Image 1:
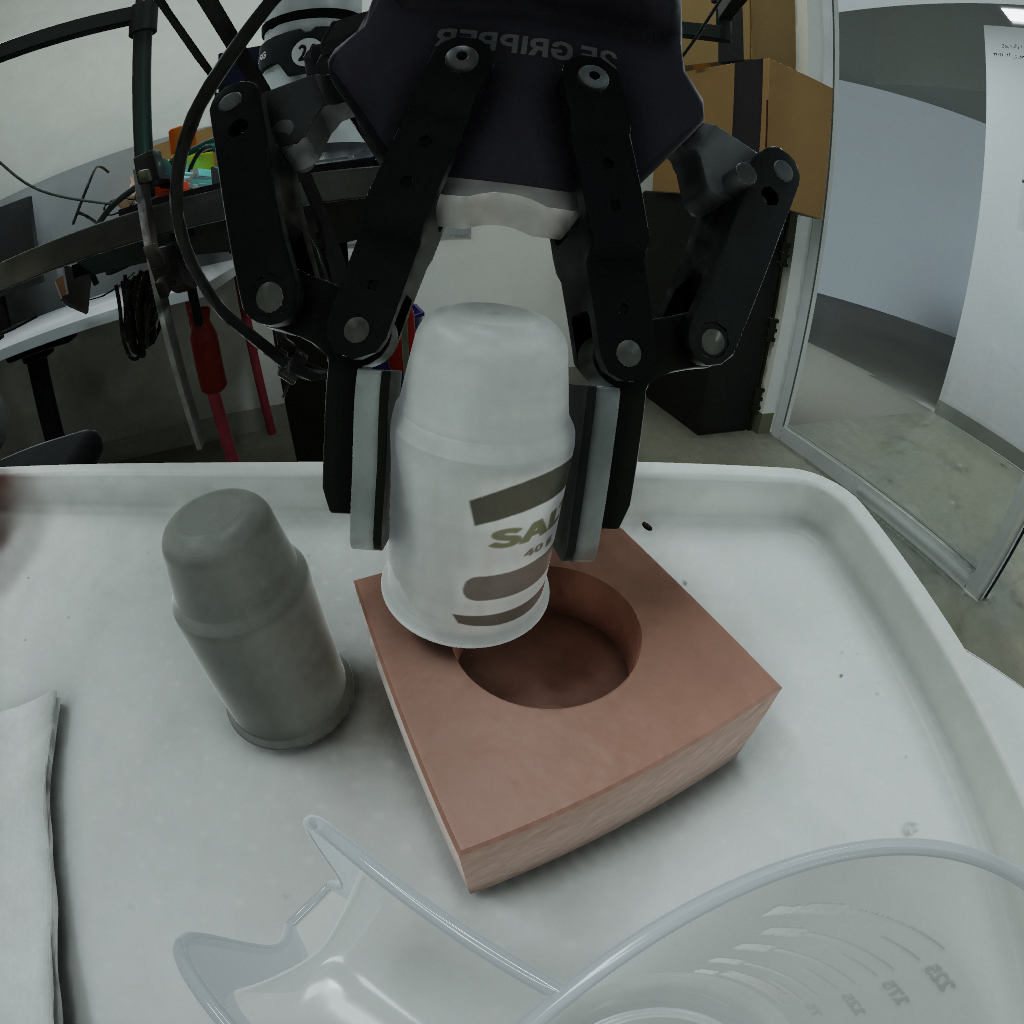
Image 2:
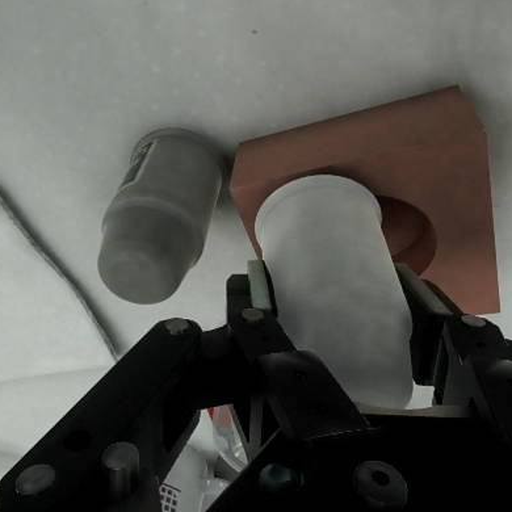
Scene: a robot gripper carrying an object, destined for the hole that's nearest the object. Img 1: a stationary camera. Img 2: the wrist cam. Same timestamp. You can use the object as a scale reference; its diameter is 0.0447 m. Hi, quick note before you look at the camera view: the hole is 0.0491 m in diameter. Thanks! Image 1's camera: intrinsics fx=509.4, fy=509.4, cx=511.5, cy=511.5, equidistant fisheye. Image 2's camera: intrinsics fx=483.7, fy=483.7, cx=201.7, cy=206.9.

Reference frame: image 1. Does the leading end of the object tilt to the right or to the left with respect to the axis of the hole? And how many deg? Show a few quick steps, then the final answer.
Leading end at (465,586)
50 mm back along its center line: (483,415)
If it were straight, that would be at (455,412)
The difference has a component of 28.1 px to the right
At about 4.74 px/mm, that's 28.1 / 4.74 = 5.9 mm
Its tail end leans asin(5.9 / 50) = 7° that way, so its leading end points to the left
Final answer: 7° left

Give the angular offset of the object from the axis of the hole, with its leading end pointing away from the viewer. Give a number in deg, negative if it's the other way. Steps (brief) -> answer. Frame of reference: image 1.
If it were straight, the object would be seen about 47° from end-on
It's seen about 45° from end-on
Its tail end leans 47 - 45 = 2° toward the viewer, so its leading end points away from the viewer
Final answer: 2

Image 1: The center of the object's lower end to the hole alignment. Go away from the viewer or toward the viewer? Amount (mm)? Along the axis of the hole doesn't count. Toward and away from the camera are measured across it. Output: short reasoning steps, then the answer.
Image 1: leading end at (465,586), hole at (547,628)
Image 2: leading end at (316,222), hole at (366,248)
Let g be the gap along the axis, d the offset away from image 1's camera, and s the offset to the right in image 1
s ≈ -21.3 mm
In image 1 it looks 9.2 mm out along the axis: 0.67 g + 0.74 d + 0.09 s = 9.2
In image 2 it looks -11.2 mm out along the axis: 0.66 g - 0.71 d + 0.26 s = -11.2
Solving: g = 3.8 mm, d = 11.5 mm
Final answer: 11.5 mm toward
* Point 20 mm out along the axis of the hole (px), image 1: (551,570)
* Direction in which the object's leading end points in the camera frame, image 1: [-0.13, 0.80, 0.58]
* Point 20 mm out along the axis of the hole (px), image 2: (372,285)
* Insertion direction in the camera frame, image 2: [0.17, -0.59, 0.79]
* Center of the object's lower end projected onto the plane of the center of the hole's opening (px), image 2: (316,216)
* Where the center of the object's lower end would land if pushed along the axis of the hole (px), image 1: (466,597)

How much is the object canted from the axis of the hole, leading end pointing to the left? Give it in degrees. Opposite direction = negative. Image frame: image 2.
6

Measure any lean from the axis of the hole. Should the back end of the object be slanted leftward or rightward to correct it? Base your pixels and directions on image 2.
It should be slanted leftward.
